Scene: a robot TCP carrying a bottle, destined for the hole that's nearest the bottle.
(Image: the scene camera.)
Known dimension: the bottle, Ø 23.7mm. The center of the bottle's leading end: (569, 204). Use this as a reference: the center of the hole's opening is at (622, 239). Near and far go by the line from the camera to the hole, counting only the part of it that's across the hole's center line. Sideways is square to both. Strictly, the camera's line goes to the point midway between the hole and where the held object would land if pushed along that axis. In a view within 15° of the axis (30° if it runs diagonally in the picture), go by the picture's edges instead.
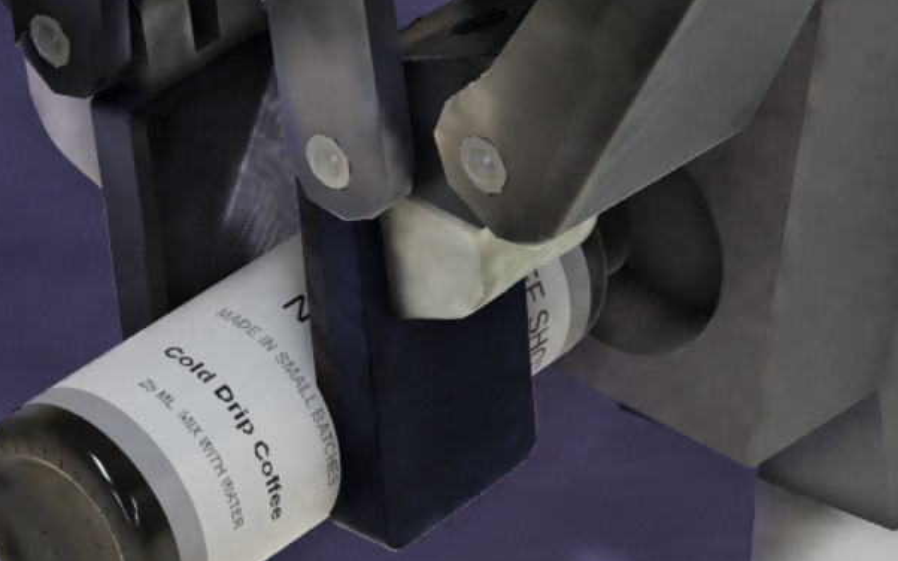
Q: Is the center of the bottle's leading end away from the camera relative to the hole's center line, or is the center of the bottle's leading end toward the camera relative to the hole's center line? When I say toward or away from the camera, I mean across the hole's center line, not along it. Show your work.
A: Leading end at (569, 204), hole at (622, 239)
Gap along the axis ≈ 1.3 mm
Pushed straight in, it lands at (577, 200)
Its miss has a component of 21.0 px away from the camera
Scale that way ≈ 7.34 px/mm
Offset = 21.0 / 7.34 = 2.9 mm
=> away
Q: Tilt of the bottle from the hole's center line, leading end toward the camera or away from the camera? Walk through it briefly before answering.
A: Leading end at (569, 204)
50 mm back along its center line: (215, 437)
If it were straight, that would be at (230, 379)
The difference has a component of 45.1 px away from the camera
At about 7.27 px/mm, that's 45.1 / 7.27 = 6.2 mm
Its back end leans asin(6.2 / 50) = 7° that way, so its leading end points toward the camera
=> toward
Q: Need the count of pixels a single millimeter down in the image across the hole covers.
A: 10.1
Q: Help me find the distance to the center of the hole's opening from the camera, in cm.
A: 41.3 cm
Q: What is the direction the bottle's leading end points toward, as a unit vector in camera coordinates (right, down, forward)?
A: [0.62, -0.44, 0.65]
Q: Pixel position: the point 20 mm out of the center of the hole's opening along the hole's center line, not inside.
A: (495, 306)
